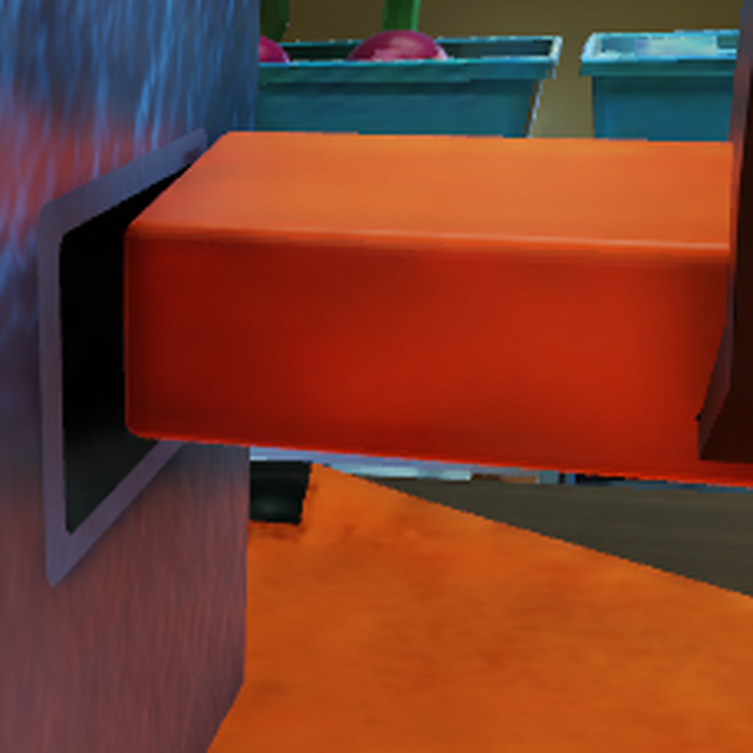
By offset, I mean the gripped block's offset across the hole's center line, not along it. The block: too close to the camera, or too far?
Too far
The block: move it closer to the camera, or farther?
Closer
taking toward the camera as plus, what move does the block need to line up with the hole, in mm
+7 mm
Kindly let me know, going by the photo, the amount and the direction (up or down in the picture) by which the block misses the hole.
Up, 4 mm
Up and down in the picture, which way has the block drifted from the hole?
Up
